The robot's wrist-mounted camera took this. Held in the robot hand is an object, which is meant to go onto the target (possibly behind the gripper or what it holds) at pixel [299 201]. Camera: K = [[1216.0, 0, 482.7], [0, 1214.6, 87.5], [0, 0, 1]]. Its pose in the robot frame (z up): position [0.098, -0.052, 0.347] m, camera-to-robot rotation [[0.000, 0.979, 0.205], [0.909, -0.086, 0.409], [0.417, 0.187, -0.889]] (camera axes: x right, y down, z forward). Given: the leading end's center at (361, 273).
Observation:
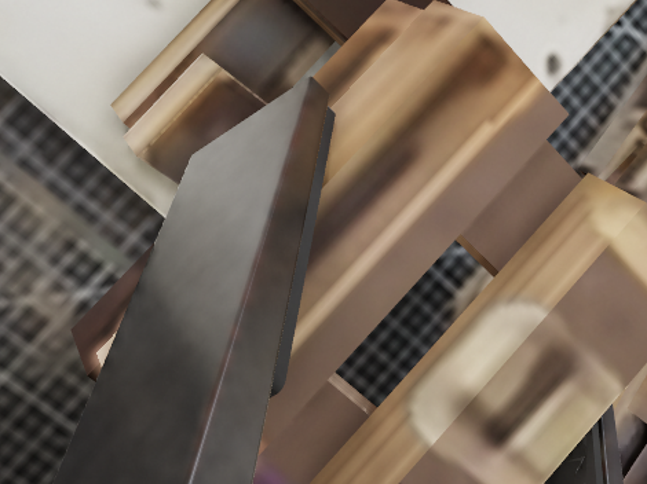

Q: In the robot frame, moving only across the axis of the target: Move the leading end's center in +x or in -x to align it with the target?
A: -x
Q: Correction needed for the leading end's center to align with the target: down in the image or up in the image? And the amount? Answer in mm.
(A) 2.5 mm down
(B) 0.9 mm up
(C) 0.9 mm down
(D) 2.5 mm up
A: D
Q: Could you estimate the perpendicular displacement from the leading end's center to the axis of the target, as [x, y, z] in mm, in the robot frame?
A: [-2.5, -0.1, 0.0]
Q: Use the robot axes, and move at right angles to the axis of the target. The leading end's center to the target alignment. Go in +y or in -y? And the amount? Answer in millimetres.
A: 0.1 mm -y
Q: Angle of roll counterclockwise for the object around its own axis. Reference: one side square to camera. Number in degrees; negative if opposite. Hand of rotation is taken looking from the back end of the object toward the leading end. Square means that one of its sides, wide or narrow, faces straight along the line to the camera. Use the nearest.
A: 1
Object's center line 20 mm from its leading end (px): (406, 317)
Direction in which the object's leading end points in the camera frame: [-0.43, -0.20, 0.88]
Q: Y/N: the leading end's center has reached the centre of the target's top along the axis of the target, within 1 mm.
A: No
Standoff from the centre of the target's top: 35.0 mm
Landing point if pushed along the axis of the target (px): (300, 214)
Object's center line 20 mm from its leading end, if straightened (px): (404, 316)
